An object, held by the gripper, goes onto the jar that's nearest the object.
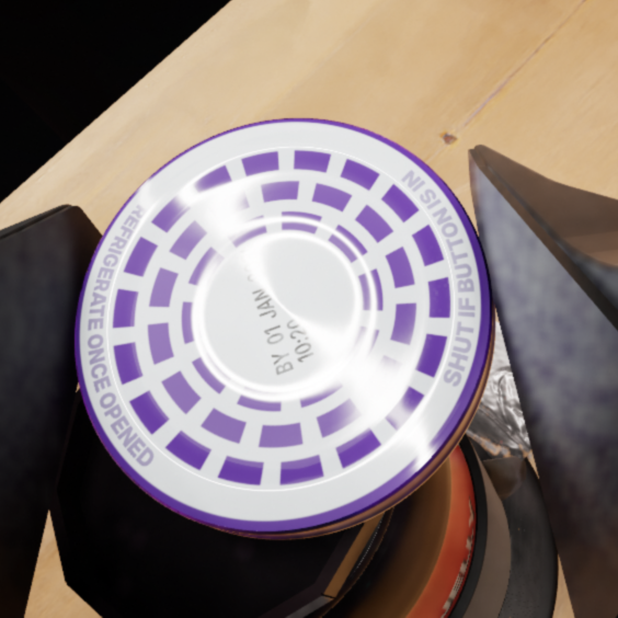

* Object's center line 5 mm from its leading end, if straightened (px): [280, 305]
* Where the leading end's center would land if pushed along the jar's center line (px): [309, 340]

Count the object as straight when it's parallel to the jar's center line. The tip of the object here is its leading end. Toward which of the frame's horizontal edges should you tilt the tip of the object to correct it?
Toward the bottom edge

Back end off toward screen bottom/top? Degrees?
Toward screen bottom, 8°
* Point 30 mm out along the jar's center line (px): [122, 393]
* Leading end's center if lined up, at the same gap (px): [184, 430]

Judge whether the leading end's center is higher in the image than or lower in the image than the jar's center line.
Higher
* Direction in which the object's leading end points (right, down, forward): [0.11, 0.39, 0.91]
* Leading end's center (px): [290, 317]
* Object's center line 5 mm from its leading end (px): [284, 309]
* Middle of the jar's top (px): [211, 446]

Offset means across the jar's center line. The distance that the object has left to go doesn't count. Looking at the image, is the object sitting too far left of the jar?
No
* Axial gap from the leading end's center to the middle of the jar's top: 10.7 mm
